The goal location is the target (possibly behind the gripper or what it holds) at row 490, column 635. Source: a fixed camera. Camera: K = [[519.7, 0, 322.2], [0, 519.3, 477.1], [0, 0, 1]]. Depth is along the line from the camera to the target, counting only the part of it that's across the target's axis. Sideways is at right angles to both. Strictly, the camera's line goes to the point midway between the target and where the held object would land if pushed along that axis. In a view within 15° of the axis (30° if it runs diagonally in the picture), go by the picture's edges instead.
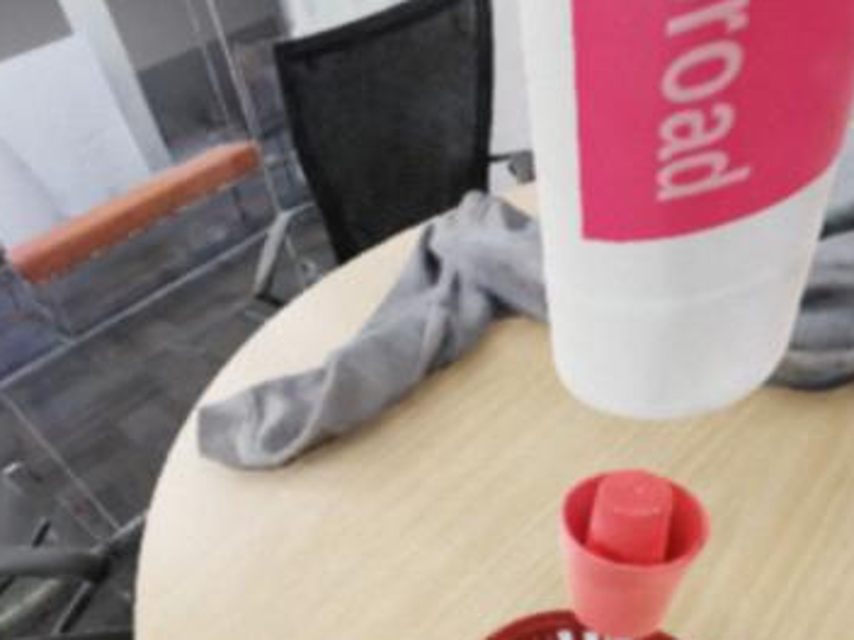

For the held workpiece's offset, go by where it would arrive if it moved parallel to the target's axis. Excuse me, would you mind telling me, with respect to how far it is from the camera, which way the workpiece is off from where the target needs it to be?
Too near the camera
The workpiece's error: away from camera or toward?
Toward the camera.
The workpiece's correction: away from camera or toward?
Away from the camera.
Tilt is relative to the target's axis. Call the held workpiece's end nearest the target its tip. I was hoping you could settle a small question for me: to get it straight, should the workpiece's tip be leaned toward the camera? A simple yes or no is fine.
Yes
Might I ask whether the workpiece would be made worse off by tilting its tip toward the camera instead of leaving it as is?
No
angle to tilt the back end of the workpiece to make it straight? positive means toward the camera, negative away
-7°
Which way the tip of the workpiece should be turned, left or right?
It should be turned to the left.
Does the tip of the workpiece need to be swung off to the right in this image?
No.
